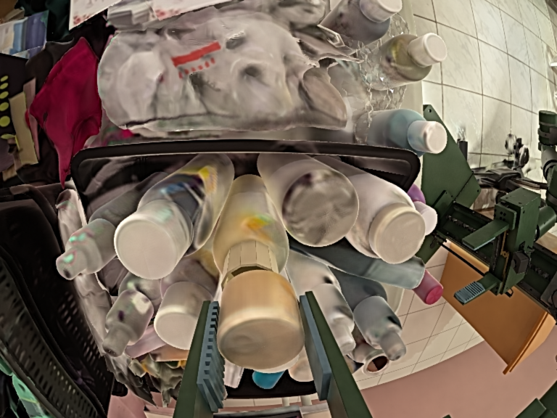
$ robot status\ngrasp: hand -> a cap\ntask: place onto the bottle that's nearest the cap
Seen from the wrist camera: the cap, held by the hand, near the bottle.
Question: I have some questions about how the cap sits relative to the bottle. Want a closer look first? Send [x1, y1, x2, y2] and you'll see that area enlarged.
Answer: [180, 230, 330, 380]
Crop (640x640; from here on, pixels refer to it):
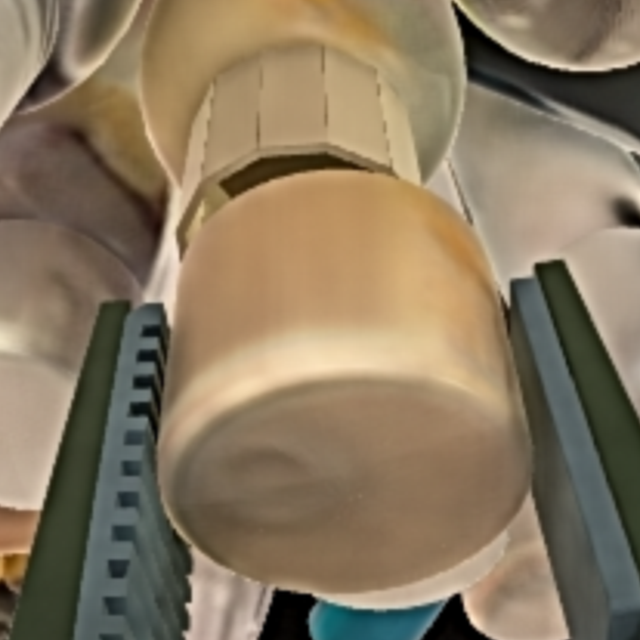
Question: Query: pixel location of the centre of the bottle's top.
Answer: [304, 252]
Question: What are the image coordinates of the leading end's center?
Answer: [336, 299]
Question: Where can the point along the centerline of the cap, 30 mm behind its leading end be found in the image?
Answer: [350, 480]
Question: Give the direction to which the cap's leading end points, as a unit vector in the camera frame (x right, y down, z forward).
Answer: [-0.11, -0.32, 0.94]
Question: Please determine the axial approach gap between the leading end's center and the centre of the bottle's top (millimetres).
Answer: 9.4 mm
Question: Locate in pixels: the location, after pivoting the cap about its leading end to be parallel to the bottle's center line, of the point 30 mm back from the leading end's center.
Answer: [350, 478]
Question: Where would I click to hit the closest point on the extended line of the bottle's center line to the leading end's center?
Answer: [305, 296]
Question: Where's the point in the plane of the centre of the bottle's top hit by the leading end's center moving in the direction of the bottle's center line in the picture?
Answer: [333, 255]
